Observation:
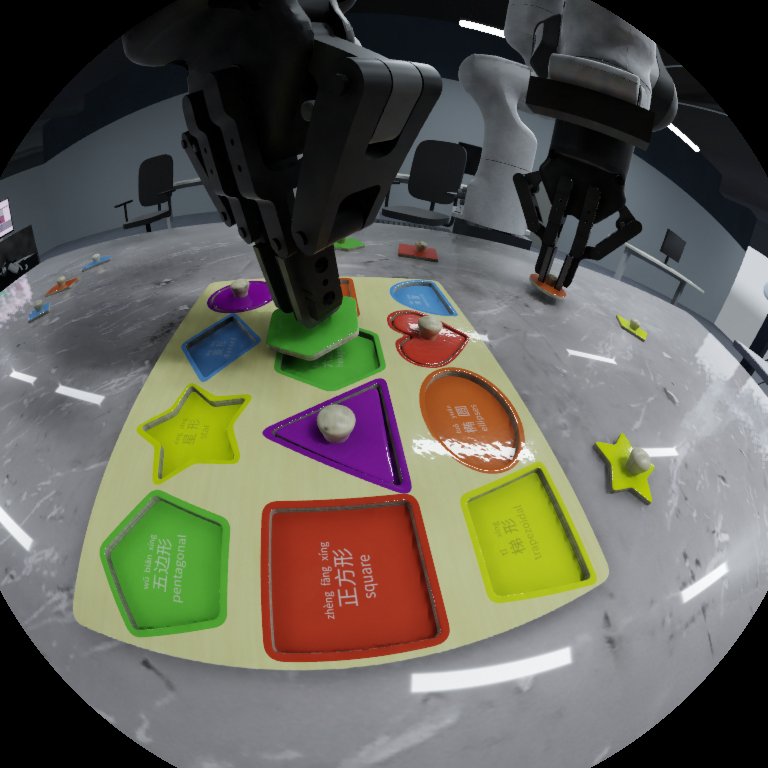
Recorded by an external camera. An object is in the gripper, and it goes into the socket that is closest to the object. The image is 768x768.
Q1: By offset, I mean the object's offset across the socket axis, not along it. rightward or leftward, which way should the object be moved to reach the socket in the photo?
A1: rightward

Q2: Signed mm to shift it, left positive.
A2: -7.6 mm

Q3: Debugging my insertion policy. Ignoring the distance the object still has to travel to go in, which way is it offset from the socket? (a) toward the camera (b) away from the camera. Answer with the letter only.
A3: b

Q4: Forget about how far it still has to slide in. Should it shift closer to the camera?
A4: Yes

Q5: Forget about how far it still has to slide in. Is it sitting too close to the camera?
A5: No

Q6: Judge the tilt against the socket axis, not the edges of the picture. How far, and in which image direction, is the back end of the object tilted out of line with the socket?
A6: 11° to the left

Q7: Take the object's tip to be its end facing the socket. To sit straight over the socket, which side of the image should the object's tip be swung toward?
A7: Left

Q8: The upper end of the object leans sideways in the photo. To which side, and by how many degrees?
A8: Left, 11°

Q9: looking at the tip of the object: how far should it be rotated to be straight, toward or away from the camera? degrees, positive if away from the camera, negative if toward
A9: -8°

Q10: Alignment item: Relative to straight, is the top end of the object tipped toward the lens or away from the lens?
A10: The top end is tipped 8° toward the lens.

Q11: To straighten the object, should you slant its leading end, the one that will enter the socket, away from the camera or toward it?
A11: toward
